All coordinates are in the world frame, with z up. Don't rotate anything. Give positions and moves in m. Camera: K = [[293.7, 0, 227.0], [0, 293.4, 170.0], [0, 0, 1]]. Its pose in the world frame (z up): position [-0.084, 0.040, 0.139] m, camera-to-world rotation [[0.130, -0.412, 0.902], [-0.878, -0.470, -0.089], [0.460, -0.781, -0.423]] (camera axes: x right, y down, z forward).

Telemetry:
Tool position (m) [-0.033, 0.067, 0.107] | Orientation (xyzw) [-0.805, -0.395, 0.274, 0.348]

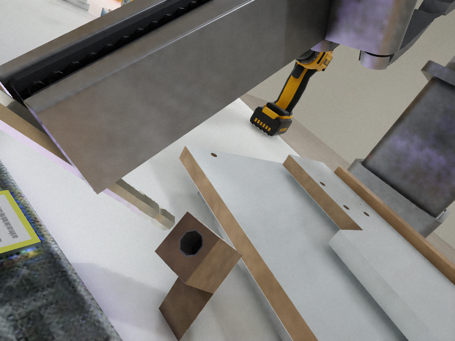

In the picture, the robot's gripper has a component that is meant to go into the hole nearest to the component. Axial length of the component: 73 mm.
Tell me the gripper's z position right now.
0.107

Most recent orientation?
[-0.805, -0.395, 0.274, 0.348]

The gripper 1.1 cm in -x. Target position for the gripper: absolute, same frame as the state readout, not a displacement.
[-0.044, 0.067, 0.107]

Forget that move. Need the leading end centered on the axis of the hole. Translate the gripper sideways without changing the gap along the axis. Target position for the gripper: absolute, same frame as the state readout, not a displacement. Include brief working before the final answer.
Now at [-0.033, 0.067, 0.107]
Move by [-0.002, -0.001, -0.001]
x: -0.033 - 0.002 = -0.035
y: 0.067 - 0.001 = 0.066
z: 0.107 - 0.001 = 0.106
Answer: [-0.035, 0.066, 0.106]
